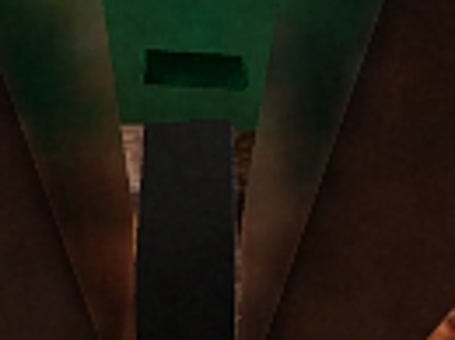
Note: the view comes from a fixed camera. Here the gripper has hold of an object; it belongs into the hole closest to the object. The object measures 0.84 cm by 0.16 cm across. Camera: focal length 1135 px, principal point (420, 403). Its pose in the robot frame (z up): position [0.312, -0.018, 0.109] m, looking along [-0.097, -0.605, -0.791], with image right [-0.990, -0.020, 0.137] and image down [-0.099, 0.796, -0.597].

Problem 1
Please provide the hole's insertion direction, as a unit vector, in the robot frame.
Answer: [0.13, -0.97, -0.21]

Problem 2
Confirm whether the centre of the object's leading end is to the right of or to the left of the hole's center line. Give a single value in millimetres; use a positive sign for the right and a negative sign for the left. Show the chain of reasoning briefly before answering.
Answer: Leading end at (189, 126), hole at (194, 70)
Gap along the axis ≈ 6.7 mm
Pushed straight in, it lands at (190, 94)
Its miss has a component of 3.8 px to the left
Scale that way ≈ 10.31 px/mm
Offset = 3.8 / 10.31 = 0.4 mm
Answer: -0.4

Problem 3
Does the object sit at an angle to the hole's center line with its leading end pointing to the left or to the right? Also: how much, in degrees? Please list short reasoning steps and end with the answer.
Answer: Leading end at (189, 126)
20 mm back along its center line: (185, 269)
If it were straight, that would be at (187, 241)
The difference has a component of 1.4 px to the left
At about 12.27 px/mm, that's 1.4 / 12.27 = 0.1 mm
Its tail end leans asin(0.1 / 20) = 0° that way
Answer: 0 degrees

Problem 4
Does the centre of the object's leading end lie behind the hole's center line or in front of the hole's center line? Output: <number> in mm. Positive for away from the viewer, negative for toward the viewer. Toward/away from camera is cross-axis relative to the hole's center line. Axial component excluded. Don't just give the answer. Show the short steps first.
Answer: Leading end at (189, 126), hole at (194, 70)
Gap along the axis ≈ 6.7 mm
Pushed straight in, it lands at (190, 94)
Its miss has a component of 24.3 px away from the viewer
Scale that way ≈ 9.44 px/mm
Offset = 24.3 / 9.44 = 2.6 mm
Answer: 2.6

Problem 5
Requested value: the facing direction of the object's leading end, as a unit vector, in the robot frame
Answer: [0.12, -0.99, -0.07]

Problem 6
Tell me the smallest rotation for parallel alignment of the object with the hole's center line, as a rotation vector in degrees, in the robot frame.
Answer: [8, 1, 1]

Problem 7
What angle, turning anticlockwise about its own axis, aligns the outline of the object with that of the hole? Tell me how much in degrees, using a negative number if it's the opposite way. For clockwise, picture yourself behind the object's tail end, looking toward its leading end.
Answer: -9

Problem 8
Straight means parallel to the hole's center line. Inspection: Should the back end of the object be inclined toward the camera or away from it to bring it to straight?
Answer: The back end should be inclined 8° toward the camera.

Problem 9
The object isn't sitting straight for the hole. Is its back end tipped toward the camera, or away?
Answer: Away
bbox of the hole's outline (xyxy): [139, 49, 249, 90]
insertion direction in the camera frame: [-0.14, -0.66, 0.74]
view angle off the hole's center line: 25 degrees
